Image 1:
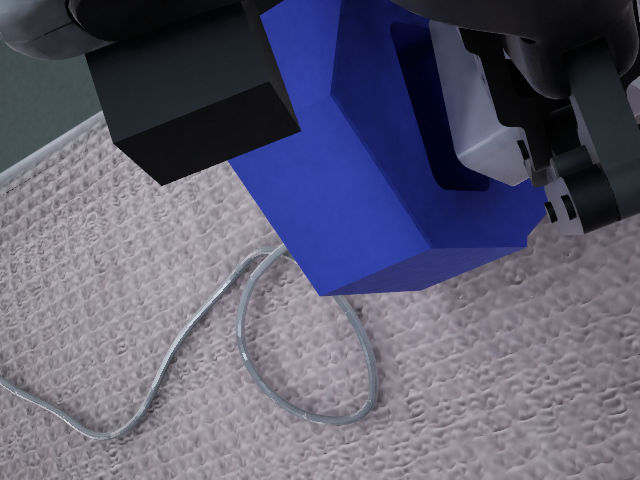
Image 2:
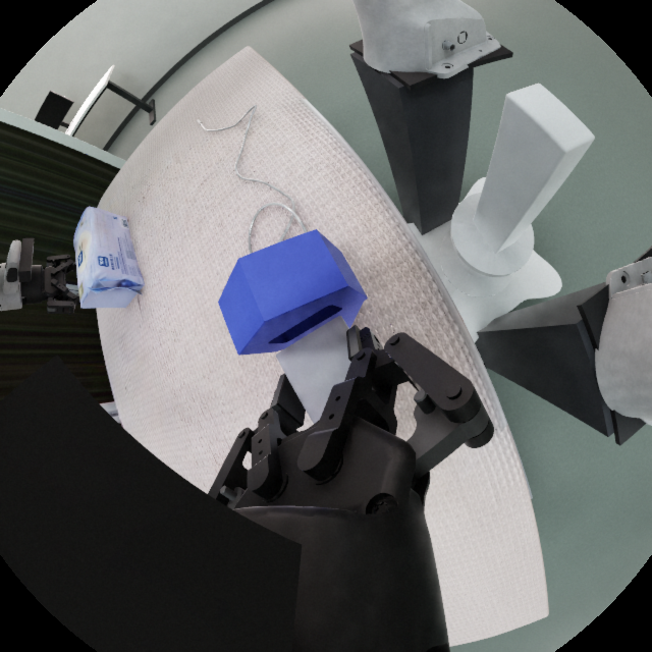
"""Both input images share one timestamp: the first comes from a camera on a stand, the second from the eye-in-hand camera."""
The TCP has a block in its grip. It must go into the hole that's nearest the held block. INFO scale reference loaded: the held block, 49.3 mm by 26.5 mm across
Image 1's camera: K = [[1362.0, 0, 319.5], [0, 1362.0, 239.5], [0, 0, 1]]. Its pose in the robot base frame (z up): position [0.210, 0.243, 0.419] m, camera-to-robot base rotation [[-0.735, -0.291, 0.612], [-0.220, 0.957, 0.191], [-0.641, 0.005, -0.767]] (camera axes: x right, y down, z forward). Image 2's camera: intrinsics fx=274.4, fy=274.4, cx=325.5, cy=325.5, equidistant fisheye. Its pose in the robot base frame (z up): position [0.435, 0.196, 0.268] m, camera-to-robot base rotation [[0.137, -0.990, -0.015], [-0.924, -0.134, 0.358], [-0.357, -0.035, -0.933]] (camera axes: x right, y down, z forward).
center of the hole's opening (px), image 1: (440, 107)
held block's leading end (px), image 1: (473, 101)
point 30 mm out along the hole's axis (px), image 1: (527, 62)
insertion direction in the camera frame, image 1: [-0.72, 0.34, 0.61]
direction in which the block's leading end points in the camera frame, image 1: [-0.68, 0.42, 0.60]
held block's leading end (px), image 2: (311, 338)
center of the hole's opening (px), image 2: (305, 325)
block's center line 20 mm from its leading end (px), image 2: (326, 364)
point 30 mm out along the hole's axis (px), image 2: (325, 366)
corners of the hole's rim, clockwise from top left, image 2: (265, 343), (330, 304), (344, 308), (286, 343)
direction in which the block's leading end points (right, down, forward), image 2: [-0.50, -0.83, 0.25]
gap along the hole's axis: 9 mm
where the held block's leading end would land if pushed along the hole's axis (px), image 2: (305, 327)
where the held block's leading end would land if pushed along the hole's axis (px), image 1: (448, 113)
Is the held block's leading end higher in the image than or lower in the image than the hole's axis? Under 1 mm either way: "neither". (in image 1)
lower
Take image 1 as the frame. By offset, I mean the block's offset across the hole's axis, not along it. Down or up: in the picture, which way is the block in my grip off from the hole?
down
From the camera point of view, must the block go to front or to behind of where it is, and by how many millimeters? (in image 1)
To front, 3 mm
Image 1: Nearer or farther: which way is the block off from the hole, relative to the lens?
Farther
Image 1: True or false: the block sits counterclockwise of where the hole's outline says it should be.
False.
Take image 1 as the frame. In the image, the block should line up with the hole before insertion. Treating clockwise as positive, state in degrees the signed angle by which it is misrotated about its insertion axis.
+16°
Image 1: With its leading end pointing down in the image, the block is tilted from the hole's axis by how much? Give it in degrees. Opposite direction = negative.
5
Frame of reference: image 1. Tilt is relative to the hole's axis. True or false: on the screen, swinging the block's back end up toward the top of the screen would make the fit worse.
True
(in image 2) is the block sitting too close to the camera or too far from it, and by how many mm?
too far from the camera, 4 mm
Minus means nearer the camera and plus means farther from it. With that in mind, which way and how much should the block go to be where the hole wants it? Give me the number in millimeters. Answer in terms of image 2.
-4 mm
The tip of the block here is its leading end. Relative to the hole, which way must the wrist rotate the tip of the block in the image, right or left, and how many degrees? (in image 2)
Right, 4 degrees
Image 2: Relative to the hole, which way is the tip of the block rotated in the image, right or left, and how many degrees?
Left, 4 degrees
